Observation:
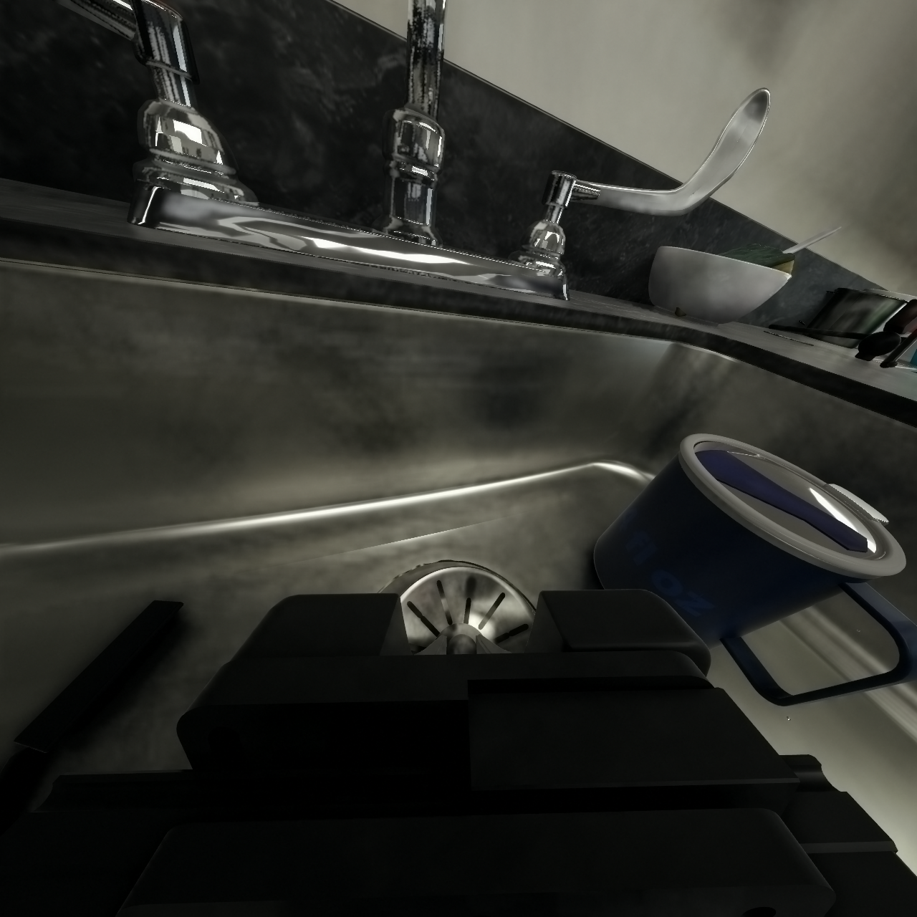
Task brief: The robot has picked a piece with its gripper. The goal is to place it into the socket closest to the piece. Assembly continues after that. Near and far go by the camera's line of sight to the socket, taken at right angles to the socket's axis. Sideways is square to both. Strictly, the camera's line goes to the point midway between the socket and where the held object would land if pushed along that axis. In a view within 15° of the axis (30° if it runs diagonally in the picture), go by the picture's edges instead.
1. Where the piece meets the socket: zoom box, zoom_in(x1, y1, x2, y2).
zoom_in(200, 347, 770, 917)
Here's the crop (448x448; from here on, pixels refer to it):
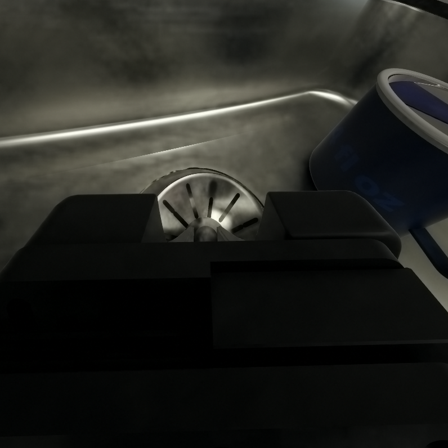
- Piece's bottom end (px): [204, 243]
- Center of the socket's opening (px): [203, 246]
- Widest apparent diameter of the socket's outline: 235 px
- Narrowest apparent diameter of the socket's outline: 185 px
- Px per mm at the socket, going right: 1.6
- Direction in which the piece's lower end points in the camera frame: [-0.03, 0.61, 0.79]
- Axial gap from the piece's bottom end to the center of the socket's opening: 6.0 mm
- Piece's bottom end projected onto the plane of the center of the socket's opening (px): [202, 246]
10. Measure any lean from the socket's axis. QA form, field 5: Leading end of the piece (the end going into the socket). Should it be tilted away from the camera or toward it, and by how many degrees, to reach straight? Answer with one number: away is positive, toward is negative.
-16°
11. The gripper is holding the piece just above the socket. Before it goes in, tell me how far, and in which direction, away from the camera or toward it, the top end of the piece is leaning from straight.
16 degrees, toward the camera
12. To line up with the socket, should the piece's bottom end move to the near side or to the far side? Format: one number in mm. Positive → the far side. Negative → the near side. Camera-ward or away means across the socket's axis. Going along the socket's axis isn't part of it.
0.5
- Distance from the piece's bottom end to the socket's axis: 0.6 mm
